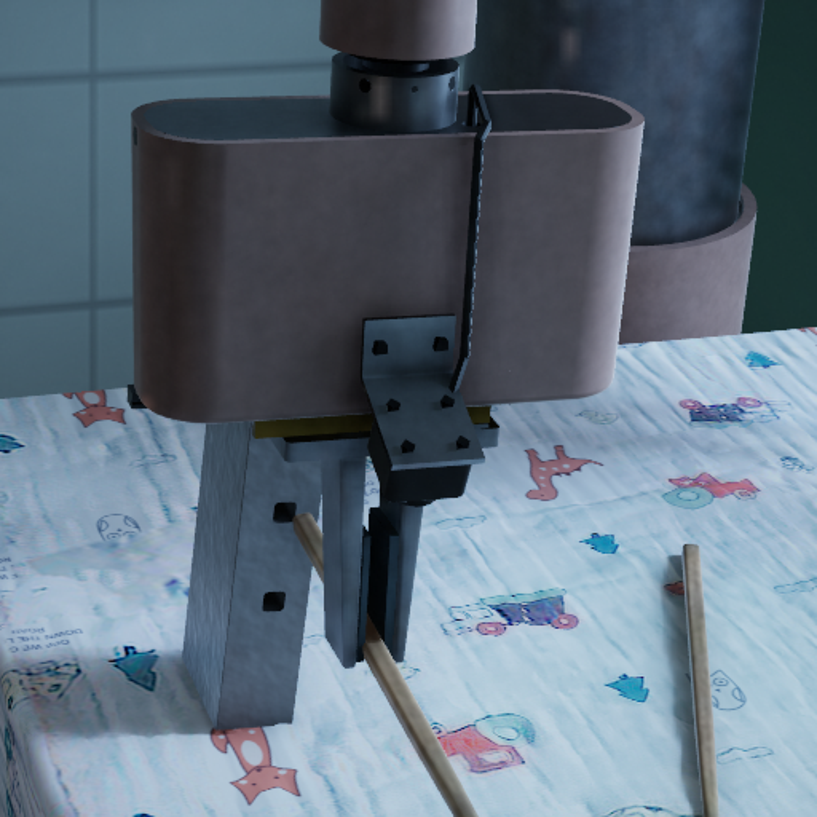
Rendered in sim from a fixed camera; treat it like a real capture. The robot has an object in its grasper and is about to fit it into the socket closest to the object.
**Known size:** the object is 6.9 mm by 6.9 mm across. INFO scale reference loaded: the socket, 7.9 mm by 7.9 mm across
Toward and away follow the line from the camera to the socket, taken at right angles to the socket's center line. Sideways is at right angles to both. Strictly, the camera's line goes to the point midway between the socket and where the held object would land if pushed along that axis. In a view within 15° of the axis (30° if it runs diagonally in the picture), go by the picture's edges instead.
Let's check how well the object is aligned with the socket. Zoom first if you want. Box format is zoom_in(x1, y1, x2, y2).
zoom_in(200, 420, 360, 580)
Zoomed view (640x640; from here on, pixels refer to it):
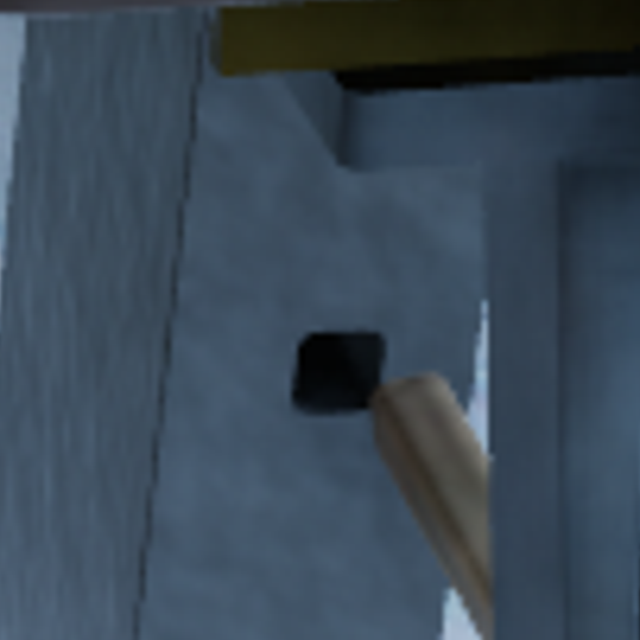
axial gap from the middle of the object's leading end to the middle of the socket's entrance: 10.4 mm
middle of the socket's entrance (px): (338, 372)
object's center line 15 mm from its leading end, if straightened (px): (455, 487)
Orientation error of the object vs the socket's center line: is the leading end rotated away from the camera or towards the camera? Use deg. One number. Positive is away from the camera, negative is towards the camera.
+1
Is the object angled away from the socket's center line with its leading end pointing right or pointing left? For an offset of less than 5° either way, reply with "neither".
neither
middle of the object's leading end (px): (404, 401)
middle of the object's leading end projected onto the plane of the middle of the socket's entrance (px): (369, 344)
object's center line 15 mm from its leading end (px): (451, 487)
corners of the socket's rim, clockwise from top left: (299, 332), (387, 329), (377, 411), (289, 415)
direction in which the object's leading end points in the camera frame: [-0.30, -0.43, 0.85]
